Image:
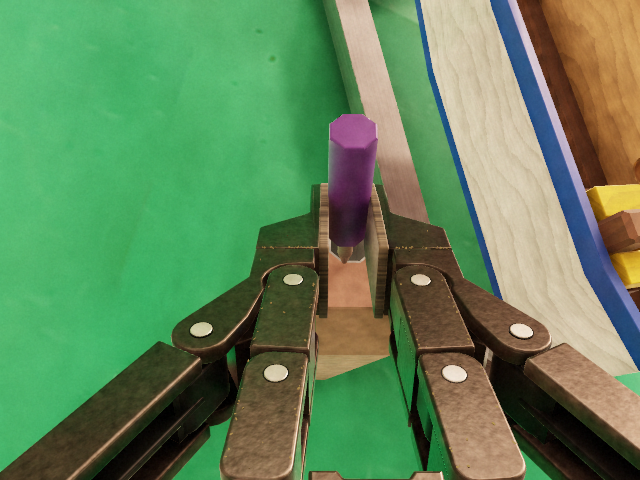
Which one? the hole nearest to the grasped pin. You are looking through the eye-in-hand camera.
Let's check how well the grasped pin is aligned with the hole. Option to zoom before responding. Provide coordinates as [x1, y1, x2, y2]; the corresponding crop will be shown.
[270, 120, 460, 310]
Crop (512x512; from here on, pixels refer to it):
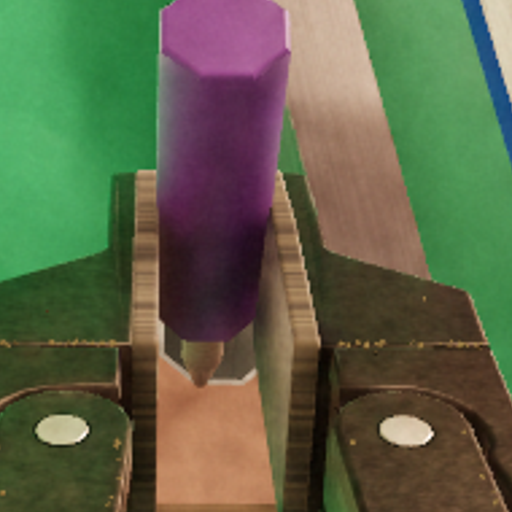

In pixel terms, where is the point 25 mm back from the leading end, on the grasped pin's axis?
(208, 257)

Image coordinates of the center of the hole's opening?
(217, 336)

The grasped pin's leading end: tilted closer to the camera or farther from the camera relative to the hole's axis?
Farther

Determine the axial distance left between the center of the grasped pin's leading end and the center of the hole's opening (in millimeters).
0

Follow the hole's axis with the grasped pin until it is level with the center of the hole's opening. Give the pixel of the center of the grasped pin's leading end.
(200, 384)

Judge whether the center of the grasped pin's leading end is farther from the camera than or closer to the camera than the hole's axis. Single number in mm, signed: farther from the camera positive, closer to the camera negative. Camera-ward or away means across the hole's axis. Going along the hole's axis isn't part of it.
-7

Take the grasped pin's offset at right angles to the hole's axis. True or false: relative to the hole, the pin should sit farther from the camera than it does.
True

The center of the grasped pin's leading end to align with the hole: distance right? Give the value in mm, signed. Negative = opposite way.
2

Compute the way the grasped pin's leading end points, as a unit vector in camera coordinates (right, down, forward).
[0.00, 0.54, 0.84]

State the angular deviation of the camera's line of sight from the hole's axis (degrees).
37

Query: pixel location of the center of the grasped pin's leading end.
(200, 381)
